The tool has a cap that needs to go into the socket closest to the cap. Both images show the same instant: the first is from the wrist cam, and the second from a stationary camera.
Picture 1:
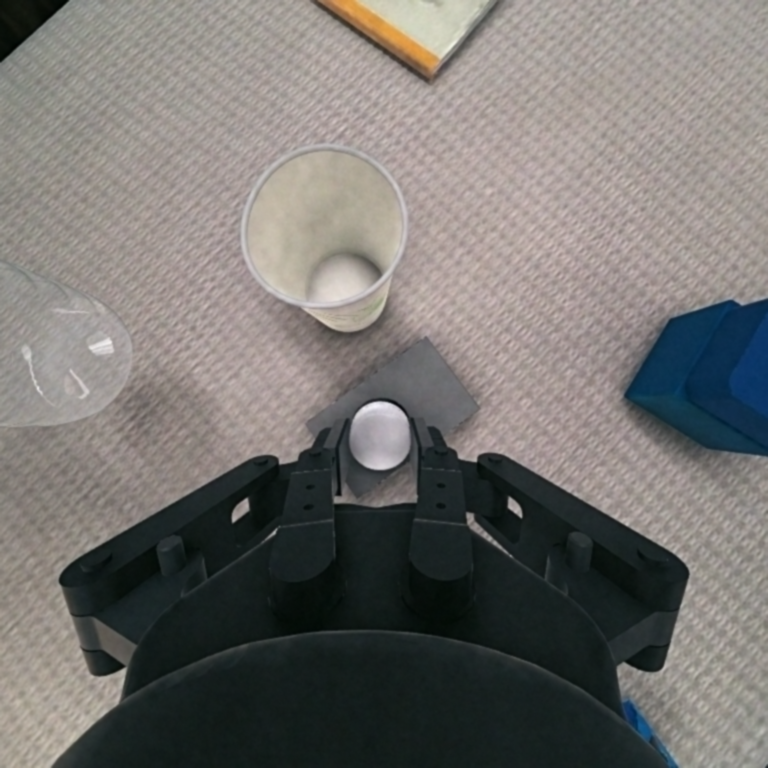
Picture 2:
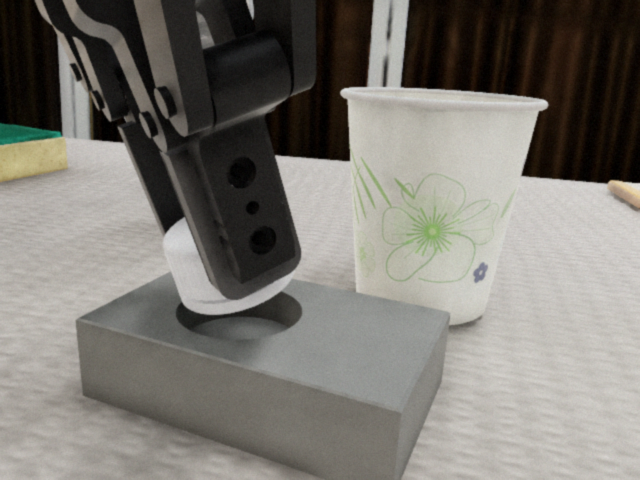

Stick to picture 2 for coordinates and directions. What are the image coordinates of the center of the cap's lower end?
[238, 280]
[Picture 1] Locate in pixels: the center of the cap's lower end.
[380, 429]
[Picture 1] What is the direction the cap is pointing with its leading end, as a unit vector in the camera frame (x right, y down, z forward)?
[0.01, -0.21, 0.98]
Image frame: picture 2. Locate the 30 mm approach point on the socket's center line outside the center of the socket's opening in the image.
[240, 205]
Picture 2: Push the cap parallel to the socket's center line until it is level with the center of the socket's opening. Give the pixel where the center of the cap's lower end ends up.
[238, 309]
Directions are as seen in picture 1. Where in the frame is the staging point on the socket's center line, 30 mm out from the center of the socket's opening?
[379, 431]
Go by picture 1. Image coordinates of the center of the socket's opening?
[381, 427]
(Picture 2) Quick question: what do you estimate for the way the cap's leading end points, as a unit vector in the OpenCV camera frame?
[0.20, 0.87, 0.45]
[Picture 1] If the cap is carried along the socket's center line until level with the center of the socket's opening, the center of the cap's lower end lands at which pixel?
[380, 428]
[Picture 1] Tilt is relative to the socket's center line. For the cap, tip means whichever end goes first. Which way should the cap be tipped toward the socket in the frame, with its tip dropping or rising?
dropping
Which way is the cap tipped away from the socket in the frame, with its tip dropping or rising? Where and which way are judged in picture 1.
rising
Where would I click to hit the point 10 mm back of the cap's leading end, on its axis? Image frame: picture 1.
[380, 436]
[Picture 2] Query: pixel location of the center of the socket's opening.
[240, 309]
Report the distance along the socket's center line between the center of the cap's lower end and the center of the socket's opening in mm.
9 mm
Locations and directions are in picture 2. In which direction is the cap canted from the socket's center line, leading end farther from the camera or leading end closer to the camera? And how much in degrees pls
7° farther
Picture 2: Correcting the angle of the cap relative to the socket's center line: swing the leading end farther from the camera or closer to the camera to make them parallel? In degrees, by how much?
7° closer
